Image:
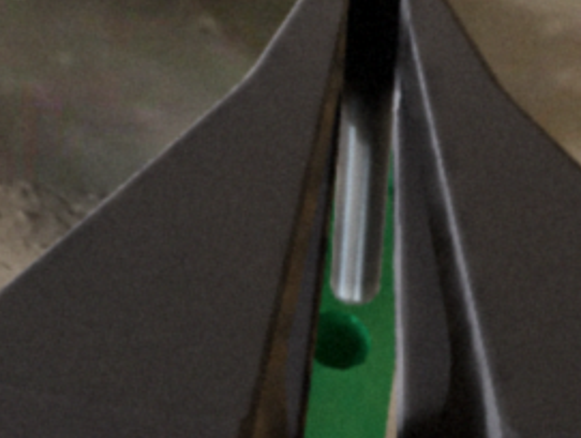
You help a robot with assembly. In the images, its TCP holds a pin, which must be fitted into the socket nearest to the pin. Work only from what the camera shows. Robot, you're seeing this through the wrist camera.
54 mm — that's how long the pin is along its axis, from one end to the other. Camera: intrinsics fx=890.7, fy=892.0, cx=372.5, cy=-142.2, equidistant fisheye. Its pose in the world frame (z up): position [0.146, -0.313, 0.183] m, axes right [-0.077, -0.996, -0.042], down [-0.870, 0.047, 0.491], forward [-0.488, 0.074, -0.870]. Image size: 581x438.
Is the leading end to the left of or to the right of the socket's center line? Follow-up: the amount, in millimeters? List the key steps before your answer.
Leading end at (354, 294), socket at (337, 339)
Gap along the axis ≈ 15.2 mm
Pushed straight in, it lands at (334, 340)
Its miss has a component of 3.0 px left
Scale that way ≈ 6.07 px/mm
Offset = 3.0 / 6.07 = 0.5 mm
Answer: 0.5 mm left
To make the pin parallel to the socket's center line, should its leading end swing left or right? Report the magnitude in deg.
15 degrees left
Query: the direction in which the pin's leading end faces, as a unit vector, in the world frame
[-0.93, 0.12, 0.34]
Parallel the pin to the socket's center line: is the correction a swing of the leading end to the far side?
Yes
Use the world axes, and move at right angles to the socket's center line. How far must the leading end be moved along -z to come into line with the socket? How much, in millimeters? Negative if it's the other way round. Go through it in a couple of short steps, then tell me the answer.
Move right ≈ 0.5 mm, along [-0.30, -0.91, 0.28]
Move to the far side ≈ 0.3 mm, along [-0.09, -0.27, -0.96]
z: 0.5 × 0.28 + 0.3 × -0.96 = -0.1 mm
Answer: 0.1
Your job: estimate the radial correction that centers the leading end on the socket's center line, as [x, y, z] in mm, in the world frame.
[-0.2, -0.5, -0.2]
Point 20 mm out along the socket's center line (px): (365, 278)
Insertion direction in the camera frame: [-0.24, 0.84, 0.49]
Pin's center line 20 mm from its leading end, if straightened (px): (387, 221)
